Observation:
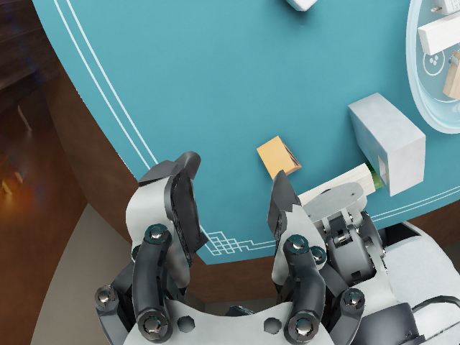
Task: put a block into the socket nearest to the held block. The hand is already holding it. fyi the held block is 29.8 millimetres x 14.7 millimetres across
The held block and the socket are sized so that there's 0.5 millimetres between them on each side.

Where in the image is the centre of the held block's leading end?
(370, 177)

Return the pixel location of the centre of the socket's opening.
(382, 170)

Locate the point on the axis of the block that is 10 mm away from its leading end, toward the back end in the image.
(361, 181)

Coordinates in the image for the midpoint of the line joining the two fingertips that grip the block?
(328, 198)

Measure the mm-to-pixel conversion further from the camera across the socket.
0.2

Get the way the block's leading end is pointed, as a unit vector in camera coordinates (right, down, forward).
[0.81, -0.44, -0.40]

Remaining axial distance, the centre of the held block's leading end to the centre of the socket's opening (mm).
14.6 mm

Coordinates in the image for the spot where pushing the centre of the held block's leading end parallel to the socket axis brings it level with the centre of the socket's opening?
(383, 171)

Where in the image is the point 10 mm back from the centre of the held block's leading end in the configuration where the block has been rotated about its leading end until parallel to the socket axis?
(361, 181)

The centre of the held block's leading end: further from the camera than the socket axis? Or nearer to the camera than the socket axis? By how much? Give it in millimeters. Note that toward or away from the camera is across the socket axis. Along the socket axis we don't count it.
Hard to tell from this view: somewhere between 10.0 mm nearer and 7.0 mm further. I'd look again from closer, or from another side.

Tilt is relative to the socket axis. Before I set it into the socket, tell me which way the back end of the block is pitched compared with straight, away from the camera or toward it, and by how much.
Away from the camera by 4°

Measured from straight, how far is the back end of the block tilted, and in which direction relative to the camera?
4°, away from the camera

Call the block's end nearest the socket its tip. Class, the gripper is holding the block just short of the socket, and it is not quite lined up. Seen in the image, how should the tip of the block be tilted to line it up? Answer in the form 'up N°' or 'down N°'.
down 3°

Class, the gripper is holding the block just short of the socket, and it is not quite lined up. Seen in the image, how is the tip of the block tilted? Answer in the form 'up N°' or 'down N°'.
up 3°

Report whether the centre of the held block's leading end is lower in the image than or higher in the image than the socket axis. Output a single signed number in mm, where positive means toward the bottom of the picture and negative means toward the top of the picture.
1.2

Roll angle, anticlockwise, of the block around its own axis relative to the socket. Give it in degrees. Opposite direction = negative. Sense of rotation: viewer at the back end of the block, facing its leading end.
0

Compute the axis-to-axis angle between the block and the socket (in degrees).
5°
